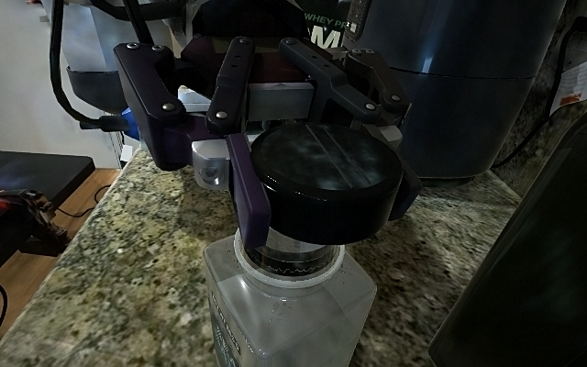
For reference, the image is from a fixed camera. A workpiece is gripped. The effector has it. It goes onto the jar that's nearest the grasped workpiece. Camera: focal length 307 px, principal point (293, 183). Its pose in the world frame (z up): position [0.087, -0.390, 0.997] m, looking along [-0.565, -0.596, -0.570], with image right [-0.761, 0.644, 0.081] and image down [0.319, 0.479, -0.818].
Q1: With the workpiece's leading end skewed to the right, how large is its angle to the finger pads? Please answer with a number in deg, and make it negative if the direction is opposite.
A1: 0
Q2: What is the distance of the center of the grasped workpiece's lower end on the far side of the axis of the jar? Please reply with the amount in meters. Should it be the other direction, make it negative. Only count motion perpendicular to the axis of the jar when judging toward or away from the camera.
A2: -0.0136
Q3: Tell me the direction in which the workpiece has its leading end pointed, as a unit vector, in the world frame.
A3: [0.00, 0.00, -1.00]
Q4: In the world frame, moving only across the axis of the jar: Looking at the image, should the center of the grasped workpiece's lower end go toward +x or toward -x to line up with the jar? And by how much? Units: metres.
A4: 0.0029 m -x
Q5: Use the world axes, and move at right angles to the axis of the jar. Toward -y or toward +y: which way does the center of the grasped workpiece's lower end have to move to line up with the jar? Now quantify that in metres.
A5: 0.0167 m -y
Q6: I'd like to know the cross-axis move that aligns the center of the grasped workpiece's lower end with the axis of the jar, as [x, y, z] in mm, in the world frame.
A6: [-2.9, -16.7, 0.0]
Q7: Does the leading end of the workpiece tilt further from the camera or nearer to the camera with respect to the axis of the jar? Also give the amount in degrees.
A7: 0°
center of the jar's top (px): (292, 216)
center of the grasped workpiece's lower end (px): (319, 195)
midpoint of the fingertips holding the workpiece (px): (342, 222)
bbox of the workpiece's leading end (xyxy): [248, 159, 388, 246]
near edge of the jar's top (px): (285, 255)
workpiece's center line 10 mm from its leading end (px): (322, 173)
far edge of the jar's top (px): (297, 187)
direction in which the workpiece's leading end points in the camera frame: [-0.08, 0.82, 0.57]
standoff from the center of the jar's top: 0.0245 m
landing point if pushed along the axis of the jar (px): (311, 239)
